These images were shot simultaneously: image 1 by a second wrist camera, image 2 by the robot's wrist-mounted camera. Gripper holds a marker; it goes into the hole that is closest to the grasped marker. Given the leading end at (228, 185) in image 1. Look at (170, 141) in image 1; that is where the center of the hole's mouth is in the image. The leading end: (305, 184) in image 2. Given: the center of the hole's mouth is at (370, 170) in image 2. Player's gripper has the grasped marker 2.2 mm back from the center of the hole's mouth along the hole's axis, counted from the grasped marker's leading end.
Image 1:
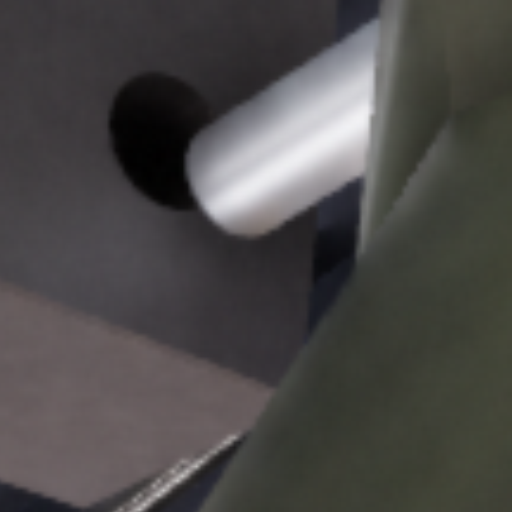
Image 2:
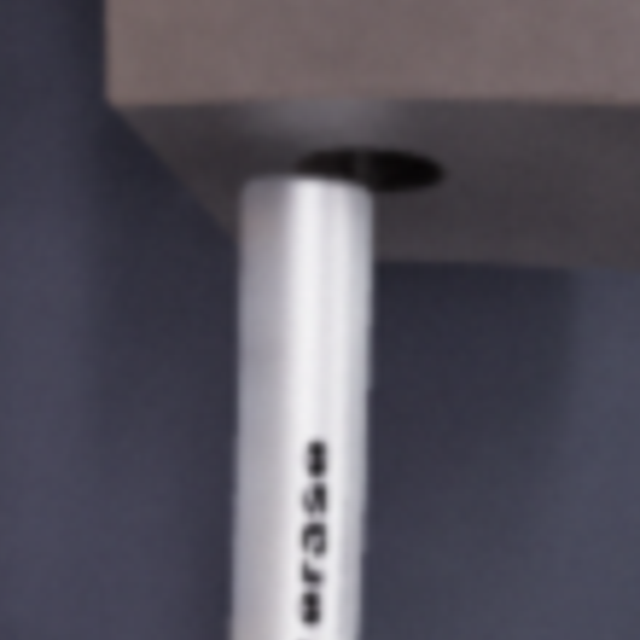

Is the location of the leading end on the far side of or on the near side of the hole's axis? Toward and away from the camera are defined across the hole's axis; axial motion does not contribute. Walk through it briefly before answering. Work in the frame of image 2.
Image 2: leading end at (305, 184), hole at (370, 170)
Image 1: leading end at (228, 185), hole at (170, 141)
Let g be the gap along the axis, d the offset away from image 2's camera, and s the offset to the right in image 2
s ≈ -5.1 mm
In image 2 it looks 1.4 mm out along the axis: 0.96 g + 0.29 d + 0.01 s = 1.4
In image 1 it looks 5.6 mm across the axis (down is positive): -0.58 d - 0.81 s = 5.6
Solving: g = 2.3 mm, d = -2.5 mm
=> near side
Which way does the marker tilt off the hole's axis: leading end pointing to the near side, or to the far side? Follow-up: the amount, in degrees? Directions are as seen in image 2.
near side, 7°
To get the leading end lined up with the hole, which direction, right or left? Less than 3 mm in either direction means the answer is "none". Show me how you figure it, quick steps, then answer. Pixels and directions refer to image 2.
Leading end at (305, 184), hole at (370, 170)
Gap along the axis ≈ 2.2 mm
Pushed straight in, it lands at (305, 159)
Its miss has a component of 64.3 px left
Scale that way ≈ 12.5 px/mm
Offset = 64.3 / 12.5 = 5.1 mm
=> right
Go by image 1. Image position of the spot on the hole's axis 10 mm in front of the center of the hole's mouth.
(251, 96)
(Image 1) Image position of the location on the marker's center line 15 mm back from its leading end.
(357, 104)
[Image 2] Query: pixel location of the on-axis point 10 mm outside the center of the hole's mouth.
(371, 285)
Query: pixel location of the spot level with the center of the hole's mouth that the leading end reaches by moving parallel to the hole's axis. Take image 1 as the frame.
(210, 194)
